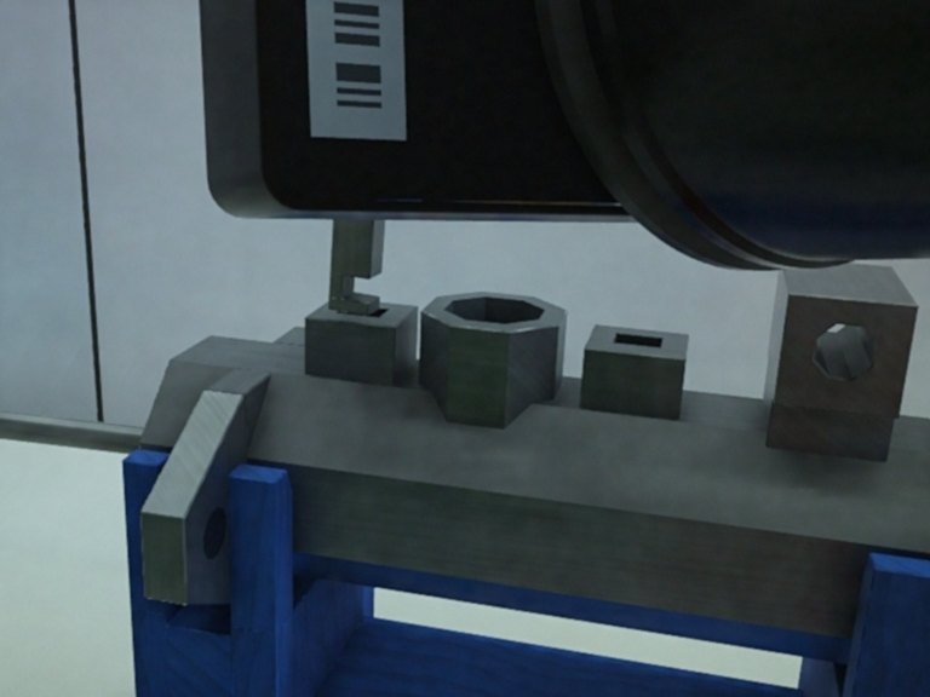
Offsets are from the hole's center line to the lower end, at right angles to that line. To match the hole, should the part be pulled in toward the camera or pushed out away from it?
Pushed out
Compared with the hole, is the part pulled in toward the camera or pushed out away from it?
Pulled in
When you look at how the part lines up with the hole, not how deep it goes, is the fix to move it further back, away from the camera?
Yes
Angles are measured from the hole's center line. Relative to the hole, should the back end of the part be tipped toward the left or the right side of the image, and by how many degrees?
Toward the left side, 3 degrees
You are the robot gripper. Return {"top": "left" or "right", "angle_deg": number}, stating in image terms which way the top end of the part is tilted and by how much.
{"top": "right", "angle_deg": 3}
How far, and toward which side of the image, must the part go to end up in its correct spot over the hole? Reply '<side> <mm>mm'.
right 1.7mm
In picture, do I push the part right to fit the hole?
Yes
